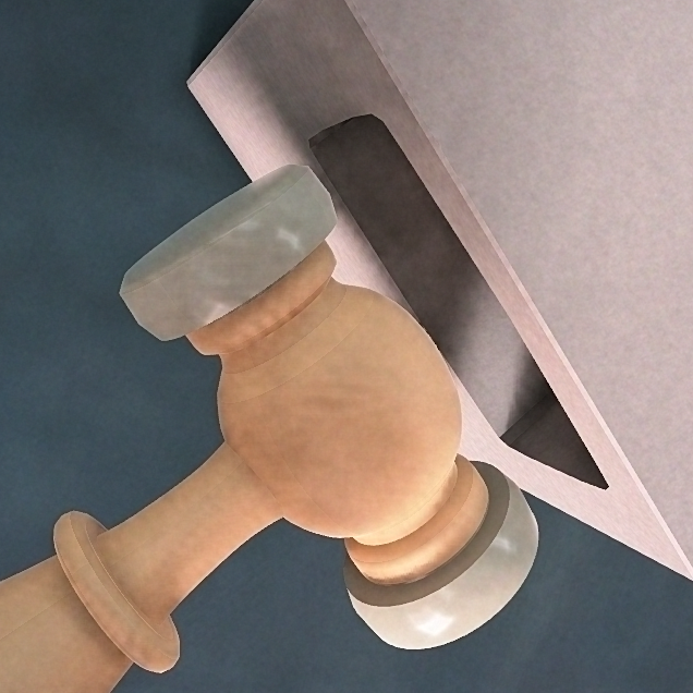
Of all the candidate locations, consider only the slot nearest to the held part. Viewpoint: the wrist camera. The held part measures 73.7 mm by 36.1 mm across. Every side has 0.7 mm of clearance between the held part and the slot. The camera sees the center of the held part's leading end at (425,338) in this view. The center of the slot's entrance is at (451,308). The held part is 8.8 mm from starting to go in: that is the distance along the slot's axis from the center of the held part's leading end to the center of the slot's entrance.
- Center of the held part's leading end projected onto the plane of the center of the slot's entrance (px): (463,306)
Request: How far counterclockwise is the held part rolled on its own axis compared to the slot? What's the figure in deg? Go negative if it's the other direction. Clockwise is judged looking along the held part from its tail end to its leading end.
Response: -1
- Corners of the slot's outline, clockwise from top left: (300,138), (379,106), (620,499), (499,443)
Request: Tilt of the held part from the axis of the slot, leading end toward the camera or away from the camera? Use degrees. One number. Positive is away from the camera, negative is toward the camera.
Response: 0
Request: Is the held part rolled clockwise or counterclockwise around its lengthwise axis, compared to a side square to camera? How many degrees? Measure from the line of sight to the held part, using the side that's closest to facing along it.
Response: Clockwise, 22°
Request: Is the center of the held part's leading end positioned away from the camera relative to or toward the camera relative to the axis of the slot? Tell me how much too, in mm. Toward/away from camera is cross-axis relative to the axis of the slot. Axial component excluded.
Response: Toward, 5 mm
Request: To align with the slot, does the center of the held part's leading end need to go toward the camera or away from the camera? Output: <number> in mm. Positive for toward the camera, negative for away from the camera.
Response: -5
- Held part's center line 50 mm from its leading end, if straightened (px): (174,546)
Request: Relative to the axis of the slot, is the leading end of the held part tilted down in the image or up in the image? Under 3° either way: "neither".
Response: neither
